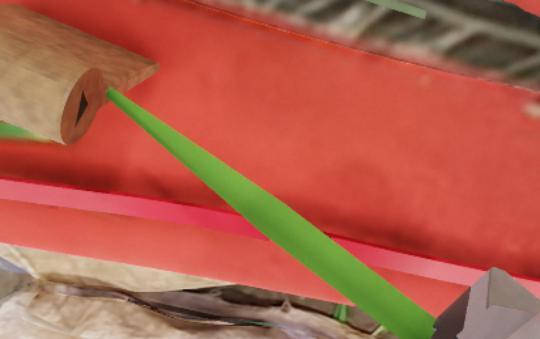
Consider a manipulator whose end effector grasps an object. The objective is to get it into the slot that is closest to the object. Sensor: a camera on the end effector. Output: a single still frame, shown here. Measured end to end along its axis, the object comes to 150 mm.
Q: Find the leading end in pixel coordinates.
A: (108, 90)
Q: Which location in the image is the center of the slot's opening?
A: (83, 106)
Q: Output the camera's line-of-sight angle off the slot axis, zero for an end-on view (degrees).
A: 69
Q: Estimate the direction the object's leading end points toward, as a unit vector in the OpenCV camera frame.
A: [-0.80, -0.61, -0.01]
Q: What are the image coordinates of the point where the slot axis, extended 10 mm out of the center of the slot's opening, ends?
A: (136, 128)
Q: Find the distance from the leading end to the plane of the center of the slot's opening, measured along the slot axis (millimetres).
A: 3.5
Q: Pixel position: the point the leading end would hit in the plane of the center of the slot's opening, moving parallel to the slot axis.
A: (89, 83)
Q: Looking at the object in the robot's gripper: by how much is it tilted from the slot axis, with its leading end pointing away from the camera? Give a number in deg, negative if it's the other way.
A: 7
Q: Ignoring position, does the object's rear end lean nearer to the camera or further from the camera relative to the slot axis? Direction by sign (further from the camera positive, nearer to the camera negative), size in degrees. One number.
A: -7
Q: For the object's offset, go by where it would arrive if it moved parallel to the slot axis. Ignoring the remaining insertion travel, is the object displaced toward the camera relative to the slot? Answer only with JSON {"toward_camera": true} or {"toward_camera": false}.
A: {"toward_camera": true}
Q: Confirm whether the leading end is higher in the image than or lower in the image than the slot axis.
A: Higher
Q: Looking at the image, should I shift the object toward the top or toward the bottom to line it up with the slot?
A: Shift it toward the bottom of the image.
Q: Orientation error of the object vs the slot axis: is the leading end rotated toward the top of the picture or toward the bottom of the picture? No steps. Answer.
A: Up
